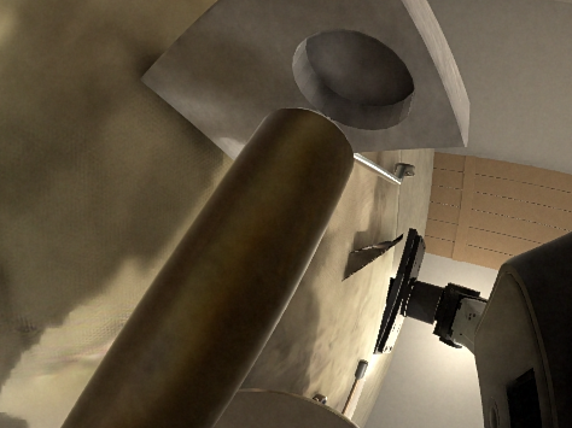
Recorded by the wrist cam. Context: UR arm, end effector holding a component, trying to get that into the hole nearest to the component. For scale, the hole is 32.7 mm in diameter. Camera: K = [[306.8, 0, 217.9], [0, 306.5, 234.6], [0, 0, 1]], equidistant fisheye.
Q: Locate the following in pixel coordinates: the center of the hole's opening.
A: [351, 84]
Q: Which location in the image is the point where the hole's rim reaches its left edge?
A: [292, 57]
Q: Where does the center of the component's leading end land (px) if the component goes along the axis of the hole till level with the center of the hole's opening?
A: [321, 117]
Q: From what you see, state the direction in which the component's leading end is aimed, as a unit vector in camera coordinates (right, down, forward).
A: [0.52, -0.81, 0.29]
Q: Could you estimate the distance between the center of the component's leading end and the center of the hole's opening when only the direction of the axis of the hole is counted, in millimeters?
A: 10.5 mm
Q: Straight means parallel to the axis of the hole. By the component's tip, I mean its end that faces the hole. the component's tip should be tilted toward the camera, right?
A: yes
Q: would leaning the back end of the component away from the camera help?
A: yes
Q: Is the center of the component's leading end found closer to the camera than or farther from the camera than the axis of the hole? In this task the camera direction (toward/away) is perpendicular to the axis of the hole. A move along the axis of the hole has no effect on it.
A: Farther
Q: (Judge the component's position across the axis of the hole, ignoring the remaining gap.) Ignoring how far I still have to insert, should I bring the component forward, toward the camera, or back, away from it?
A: I should bring it forward.
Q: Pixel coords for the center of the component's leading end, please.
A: [309, 142]
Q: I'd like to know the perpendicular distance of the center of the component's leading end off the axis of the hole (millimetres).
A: 18.2 mm
